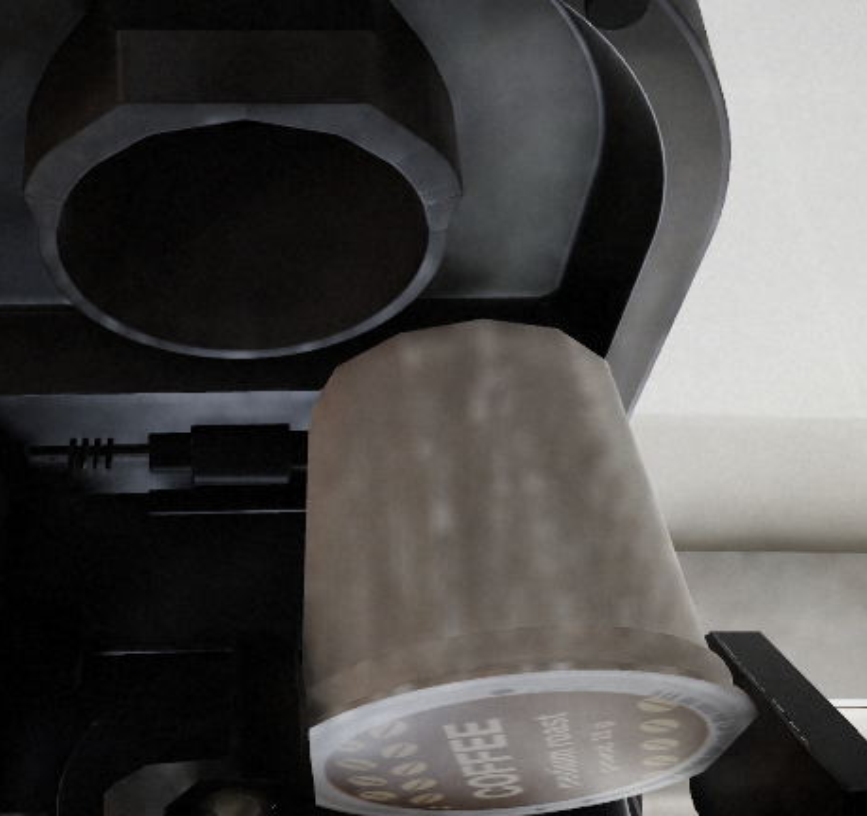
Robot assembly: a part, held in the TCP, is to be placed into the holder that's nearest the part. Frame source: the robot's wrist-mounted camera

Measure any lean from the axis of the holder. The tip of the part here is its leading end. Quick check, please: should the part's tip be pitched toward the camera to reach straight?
No
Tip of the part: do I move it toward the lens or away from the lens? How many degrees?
Away from the lens, 2°
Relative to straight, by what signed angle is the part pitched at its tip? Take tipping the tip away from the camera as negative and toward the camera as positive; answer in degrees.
+2°
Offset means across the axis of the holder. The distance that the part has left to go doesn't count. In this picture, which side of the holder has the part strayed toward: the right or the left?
It has strayed toward the right.
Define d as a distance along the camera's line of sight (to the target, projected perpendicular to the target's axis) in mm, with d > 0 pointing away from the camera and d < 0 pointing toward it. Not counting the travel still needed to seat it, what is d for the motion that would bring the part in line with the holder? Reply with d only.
-9.3
